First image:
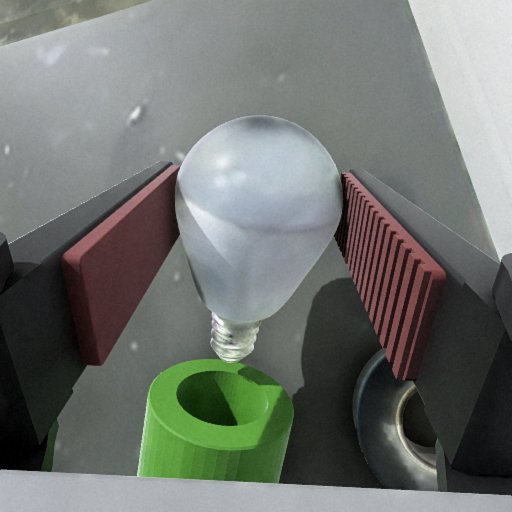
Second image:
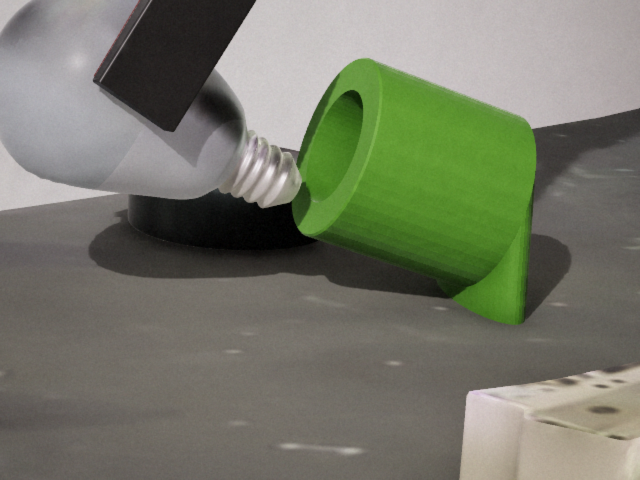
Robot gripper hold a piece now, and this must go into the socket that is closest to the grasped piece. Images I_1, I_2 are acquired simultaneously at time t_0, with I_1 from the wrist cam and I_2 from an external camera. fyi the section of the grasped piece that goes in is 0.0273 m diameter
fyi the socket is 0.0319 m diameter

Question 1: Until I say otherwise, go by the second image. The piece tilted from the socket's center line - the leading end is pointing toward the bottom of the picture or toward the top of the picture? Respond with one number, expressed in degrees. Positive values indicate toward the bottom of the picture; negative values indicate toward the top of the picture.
8
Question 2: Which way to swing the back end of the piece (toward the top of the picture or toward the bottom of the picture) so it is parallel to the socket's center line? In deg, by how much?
Down, 8 degrees
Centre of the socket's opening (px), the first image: [223, 395]
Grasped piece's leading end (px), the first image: [229, 359]
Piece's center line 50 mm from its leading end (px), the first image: [251, 234]
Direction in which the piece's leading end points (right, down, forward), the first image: [-0.17, 0.93, 0.33]
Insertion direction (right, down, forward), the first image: [-0.18, 0.96, 0.20]
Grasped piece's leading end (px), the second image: [297, 191]
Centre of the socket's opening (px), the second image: [334, 146]
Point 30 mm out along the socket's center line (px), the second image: [232, 109]
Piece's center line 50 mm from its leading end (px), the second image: [132, 106]
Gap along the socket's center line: 6.1 mm
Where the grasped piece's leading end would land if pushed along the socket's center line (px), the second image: [317, 198]
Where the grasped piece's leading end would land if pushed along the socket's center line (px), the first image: [226, 373]
